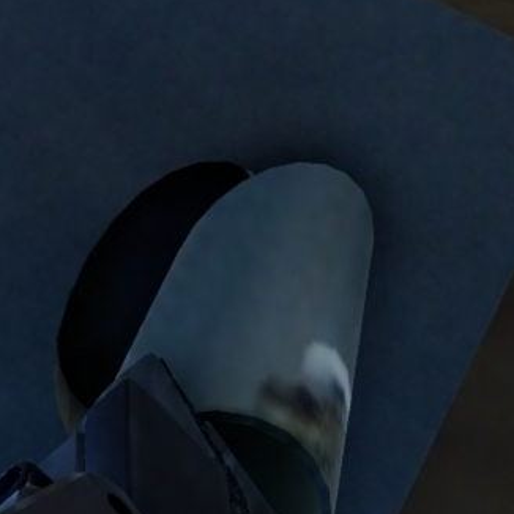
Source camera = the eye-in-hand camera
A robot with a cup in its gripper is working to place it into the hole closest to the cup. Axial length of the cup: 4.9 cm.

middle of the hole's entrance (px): (169, 313)
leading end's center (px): (268, 269)
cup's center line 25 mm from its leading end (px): (227, 404)
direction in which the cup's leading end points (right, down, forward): [0.26, -0.48, 0.84]
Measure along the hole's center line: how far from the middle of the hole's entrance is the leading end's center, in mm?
Hard to tell from nearly end-on: about 2 to 26 mm. A side view would help.
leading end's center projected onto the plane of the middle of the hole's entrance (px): (258, 257)
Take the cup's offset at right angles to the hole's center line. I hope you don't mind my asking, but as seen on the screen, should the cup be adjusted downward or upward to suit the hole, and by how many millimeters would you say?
Downward, 7.1 mm
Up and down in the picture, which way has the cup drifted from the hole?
Up
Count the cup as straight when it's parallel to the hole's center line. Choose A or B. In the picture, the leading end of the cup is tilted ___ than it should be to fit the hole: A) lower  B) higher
B
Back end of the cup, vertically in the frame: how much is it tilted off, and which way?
29°, down
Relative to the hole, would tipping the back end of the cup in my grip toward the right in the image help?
Yes
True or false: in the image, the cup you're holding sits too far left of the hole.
False
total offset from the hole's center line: 13.5 mm
